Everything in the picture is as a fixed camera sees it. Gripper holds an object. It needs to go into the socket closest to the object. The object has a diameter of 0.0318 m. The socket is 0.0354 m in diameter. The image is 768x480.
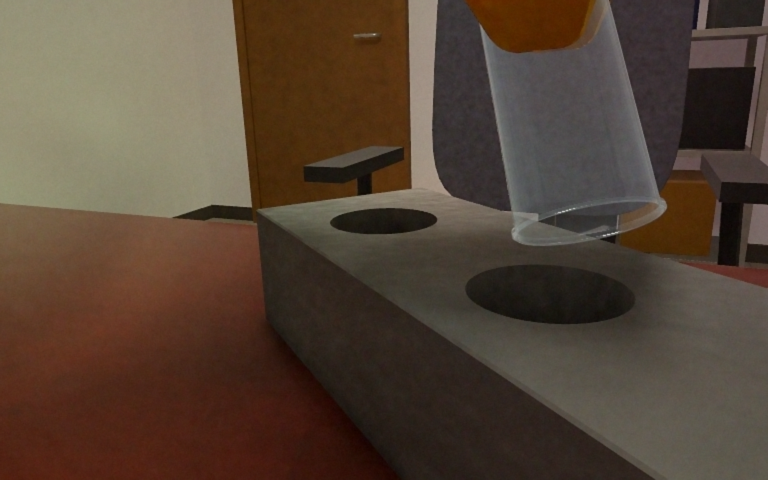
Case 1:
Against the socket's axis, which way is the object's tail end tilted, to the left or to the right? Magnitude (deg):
Left, 15 degrees

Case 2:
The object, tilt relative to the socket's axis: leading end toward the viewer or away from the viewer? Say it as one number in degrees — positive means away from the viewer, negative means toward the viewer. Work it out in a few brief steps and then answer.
If it were straight, the object would be seen about 76° from end-on
It's seen about 77° from end-on
Its tail end leans 77 - 76 = 1° away from the viewer, so its leading end points toward the viewer
So: -1

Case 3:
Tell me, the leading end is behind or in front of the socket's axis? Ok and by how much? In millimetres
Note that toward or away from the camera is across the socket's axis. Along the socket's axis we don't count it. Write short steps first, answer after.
Leading end at [586, 222], socket at [547, 290]
Gap along the axis ≈ 14.4 mm
Pushed straight in, it lands at [581, 285]
Its miss has a component of 7.3 px away from the viewer
Scale that way ≈ 1.58 px/mm
Offset = 7.3 / 1.58 = 4.6 mm
So: Behind, 4.6 mm

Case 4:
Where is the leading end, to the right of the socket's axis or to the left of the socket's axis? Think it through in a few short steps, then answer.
Leading end at [586, 222], socket at [547, 290]
Gap along the axis ≈ 14.4 mm
Pushed straight in, it lands at [581, 285]
Its miss has a component of 34.4 px to the right
Scale that way ≈ 4.77 px/mm
Offset = 34.4 / 4.77 = 7.2 mm
So: Right

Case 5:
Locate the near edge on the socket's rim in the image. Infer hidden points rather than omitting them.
[542, 323]

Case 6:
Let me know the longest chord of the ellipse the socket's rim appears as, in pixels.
171 px

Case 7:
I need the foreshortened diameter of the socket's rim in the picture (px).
58 px

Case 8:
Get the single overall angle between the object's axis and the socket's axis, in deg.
15 degrees
